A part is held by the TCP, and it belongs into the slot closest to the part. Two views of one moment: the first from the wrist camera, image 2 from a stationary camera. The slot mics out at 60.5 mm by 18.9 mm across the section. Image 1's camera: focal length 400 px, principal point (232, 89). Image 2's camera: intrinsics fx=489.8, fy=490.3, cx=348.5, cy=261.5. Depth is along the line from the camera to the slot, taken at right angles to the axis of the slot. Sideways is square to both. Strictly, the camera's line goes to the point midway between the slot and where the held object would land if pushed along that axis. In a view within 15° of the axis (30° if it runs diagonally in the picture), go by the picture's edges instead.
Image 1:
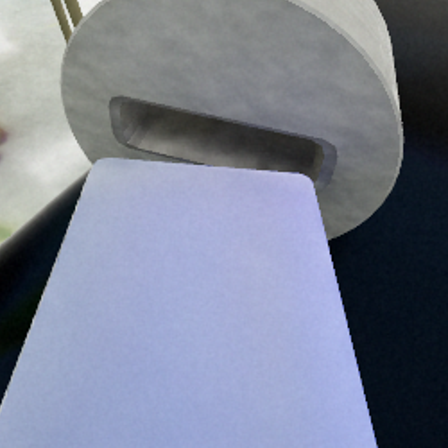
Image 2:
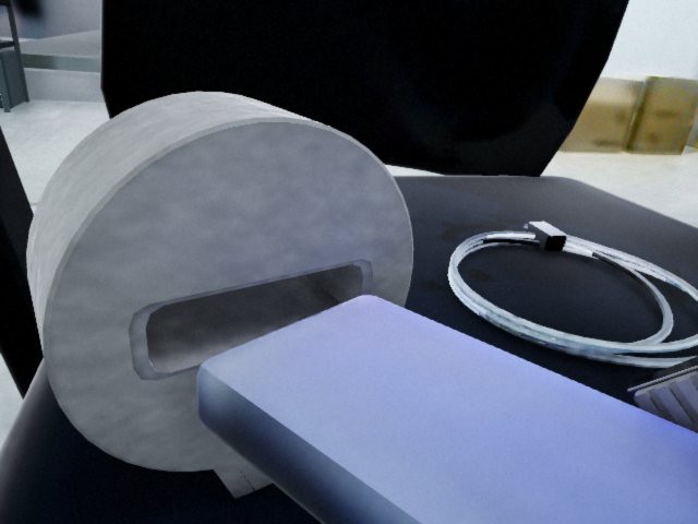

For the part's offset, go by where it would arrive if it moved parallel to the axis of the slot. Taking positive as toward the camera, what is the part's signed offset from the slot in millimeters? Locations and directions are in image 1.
-1.5 mm
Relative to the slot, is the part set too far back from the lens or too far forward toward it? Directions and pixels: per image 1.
Too far back from the lens, 1.5 mm.
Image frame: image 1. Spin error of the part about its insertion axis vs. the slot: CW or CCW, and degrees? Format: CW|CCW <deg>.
CW 4
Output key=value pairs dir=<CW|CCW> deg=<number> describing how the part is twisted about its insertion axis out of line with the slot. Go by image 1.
dir=CW deg=4
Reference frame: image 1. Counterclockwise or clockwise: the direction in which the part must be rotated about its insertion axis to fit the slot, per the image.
counterclockwise
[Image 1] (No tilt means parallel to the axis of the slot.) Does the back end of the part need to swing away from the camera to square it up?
Yes
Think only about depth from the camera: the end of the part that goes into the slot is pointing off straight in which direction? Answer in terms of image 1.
Away from the camera
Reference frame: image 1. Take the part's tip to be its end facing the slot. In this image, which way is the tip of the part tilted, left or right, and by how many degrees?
Left, 14 degrees
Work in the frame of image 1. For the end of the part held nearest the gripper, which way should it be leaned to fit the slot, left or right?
left
